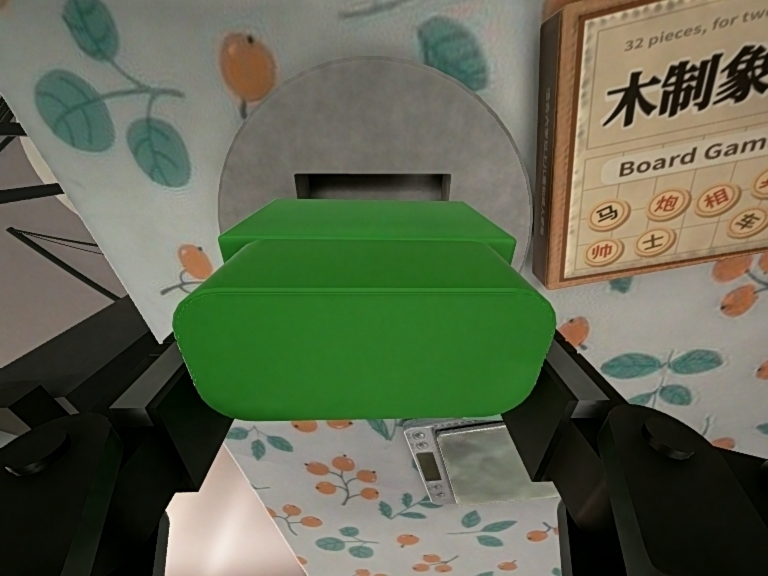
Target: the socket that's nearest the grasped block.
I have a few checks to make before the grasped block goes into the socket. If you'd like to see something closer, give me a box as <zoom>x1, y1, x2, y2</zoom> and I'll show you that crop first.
<zoom>180, 60, 610, 490</zoom>
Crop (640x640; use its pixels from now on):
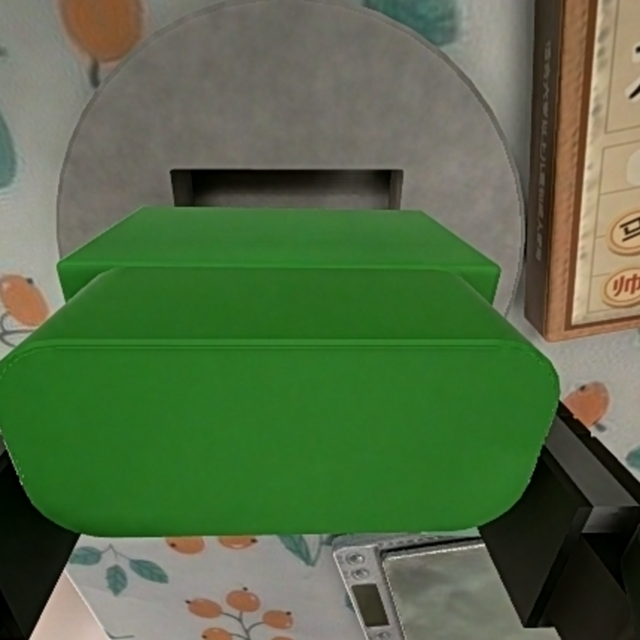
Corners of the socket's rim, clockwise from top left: [169, 168], [404, 169], [383, 372], [197, 369]
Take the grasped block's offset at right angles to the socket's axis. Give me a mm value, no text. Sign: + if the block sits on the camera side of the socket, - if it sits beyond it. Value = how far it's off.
-3.6
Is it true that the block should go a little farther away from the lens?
No
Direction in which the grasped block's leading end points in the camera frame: [-0.04, -0.47, 0.88]
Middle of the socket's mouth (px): [288, 281]
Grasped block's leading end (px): [284, 335]
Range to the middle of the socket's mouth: 13.2 cm
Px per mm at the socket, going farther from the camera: 3.1
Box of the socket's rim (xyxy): [169, 168, 404, 372]
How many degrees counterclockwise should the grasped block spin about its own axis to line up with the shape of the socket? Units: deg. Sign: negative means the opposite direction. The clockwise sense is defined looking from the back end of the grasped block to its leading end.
1
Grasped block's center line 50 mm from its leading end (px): [283, 492]
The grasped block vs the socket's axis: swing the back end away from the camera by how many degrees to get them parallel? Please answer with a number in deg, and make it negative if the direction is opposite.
0
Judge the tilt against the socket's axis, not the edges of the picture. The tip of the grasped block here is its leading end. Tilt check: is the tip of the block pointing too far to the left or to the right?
left
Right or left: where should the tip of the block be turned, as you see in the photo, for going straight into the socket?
right
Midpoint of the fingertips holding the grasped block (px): [283, 397]
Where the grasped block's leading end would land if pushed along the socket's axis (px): [290, 293]
